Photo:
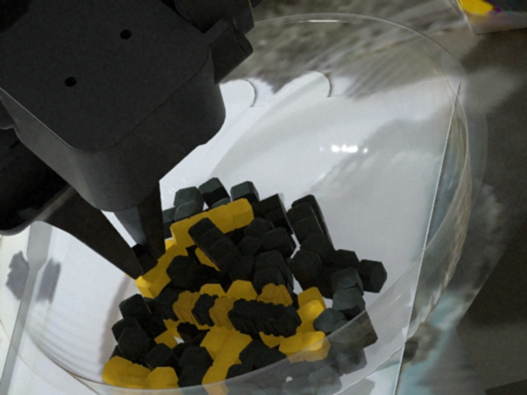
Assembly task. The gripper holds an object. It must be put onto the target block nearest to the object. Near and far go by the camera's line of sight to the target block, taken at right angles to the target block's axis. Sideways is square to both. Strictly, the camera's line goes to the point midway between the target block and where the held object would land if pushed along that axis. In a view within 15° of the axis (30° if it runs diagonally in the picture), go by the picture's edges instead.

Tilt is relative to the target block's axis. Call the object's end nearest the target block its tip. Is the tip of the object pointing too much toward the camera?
Yes
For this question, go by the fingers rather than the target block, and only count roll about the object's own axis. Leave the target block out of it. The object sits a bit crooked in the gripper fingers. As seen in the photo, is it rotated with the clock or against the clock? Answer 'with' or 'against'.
with
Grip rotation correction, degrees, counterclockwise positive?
+13°
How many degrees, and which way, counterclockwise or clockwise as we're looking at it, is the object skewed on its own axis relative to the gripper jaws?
13 degrees clockwise
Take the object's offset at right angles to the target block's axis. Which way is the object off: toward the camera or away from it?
Toward the camera, 2.4 mm.
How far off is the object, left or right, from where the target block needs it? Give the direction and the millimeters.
4.1 mm left
